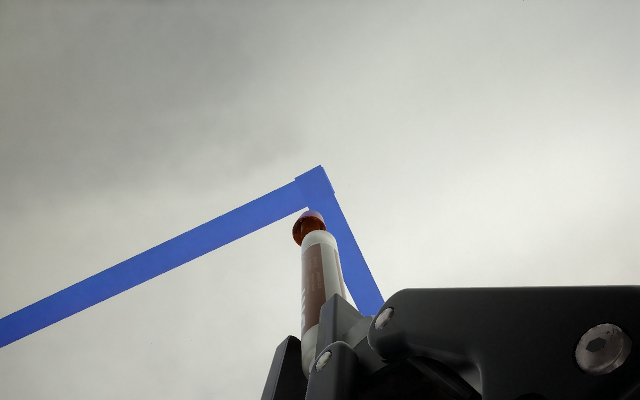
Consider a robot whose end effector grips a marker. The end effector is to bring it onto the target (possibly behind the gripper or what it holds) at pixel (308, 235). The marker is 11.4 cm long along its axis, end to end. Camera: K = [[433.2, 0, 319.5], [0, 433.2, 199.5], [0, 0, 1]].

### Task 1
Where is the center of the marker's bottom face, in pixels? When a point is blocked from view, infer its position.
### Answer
(319, 246)

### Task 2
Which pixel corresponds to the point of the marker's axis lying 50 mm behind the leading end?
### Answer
(323, 296)

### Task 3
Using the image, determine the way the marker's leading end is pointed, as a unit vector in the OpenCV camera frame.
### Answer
[-0.04, -0.29, 0.96]

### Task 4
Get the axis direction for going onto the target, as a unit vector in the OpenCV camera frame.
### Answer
[0.03, -0.21, 0.98]

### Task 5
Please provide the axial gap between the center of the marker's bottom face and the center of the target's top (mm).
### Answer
17.2 mm

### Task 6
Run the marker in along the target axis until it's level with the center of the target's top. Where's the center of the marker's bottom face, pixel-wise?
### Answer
(319, 236)

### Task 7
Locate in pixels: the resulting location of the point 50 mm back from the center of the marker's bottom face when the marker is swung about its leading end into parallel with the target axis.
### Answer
(315, 286)

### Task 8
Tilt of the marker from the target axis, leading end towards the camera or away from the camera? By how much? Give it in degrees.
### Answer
towards, 4.2 degrees

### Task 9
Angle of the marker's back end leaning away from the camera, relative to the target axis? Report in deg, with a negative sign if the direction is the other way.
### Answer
4.2

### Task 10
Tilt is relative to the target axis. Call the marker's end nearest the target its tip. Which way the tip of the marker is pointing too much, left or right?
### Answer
It points too much to the left.

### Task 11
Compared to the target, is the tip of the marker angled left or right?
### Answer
Left.

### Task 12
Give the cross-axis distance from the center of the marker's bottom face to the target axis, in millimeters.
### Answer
5.9 mm

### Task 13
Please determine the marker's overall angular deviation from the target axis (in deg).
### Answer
6.0 degrees
